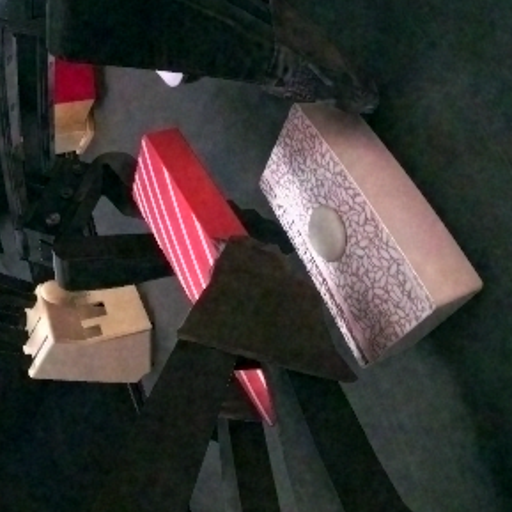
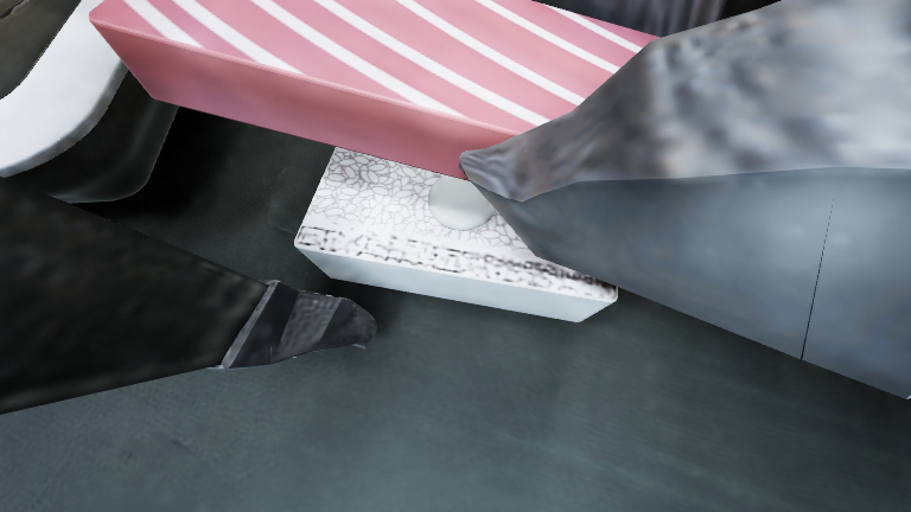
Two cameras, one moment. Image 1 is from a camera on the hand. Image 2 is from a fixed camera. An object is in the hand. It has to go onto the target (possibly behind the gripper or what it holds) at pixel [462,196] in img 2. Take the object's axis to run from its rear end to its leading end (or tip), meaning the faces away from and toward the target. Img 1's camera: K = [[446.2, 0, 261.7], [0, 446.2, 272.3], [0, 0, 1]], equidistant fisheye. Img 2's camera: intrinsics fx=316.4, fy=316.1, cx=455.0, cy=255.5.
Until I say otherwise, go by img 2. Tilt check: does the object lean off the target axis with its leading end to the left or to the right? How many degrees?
left, 8.2°
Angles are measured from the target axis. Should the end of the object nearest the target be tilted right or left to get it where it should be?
right
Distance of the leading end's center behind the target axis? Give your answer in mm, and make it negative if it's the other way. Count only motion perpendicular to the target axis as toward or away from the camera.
-3
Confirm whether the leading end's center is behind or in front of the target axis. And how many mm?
in front, 3 mm
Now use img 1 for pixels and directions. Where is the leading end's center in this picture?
[234, 262]
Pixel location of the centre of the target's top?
[323, 234]
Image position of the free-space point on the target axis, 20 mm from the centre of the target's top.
[259, 249]
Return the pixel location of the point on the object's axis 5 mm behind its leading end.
[217, 269]
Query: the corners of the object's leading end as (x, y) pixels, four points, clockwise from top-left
[175, 124], [346, 376], [297, 408], [160, 186]
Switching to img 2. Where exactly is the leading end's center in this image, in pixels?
[463, 109]
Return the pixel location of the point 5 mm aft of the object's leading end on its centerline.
[469, 78]
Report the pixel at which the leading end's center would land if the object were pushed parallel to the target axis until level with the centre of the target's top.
[462, 207]
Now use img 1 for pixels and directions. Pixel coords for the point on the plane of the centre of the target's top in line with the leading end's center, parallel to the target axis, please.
[319, 242]
